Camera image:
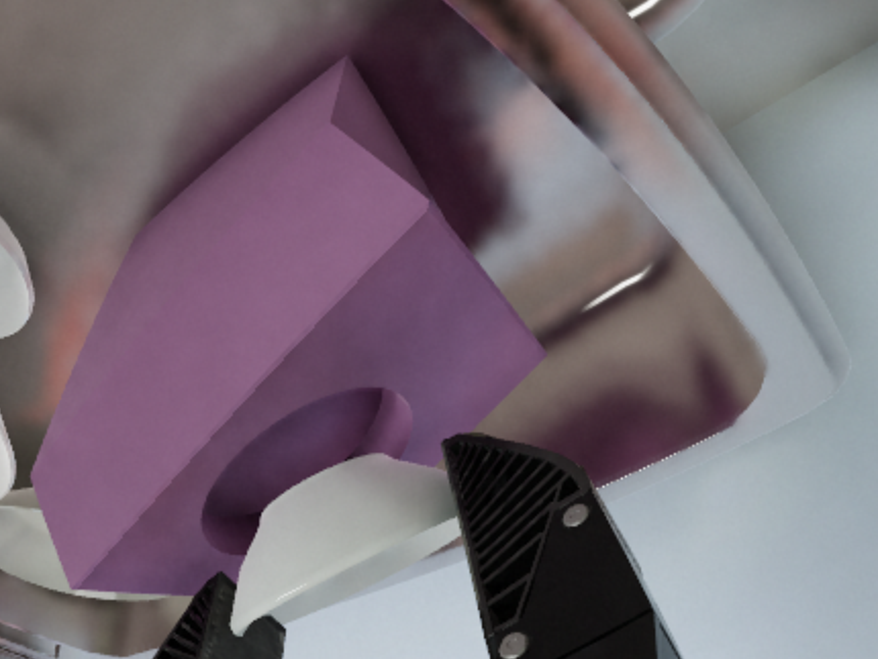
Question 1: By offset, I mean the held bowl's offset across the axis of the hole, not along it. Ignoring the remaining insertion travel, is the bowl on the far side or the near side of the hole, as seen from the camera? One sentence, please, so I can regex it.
It is on the near side.

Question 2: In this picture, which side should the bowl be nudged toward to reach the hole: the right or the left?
It should be nudged toward the left.

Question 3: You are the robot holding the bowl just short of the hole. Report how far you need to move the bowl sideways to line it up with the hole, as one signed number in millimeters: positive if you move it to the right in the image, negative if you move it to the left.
-1.2 mm

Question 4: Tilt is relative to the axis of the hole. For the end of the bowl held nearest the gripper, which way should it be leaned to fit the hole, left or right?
right

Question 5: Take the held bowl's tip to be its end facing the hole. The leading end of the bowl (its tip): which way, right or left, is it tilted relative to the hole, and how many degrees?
Right, 8°

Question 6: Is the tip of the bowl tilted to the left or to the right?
The tip is tilted to the right.

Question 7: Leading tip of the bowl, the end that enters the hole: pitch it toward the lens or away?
Away

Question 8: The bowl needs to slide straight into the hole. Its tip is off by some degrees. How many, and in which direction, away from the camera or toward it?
13 degrees, toward the camera.

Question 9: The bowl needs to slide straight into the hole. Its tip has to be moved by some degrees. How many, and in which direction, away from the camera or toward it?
13 degrees, away from the camera.
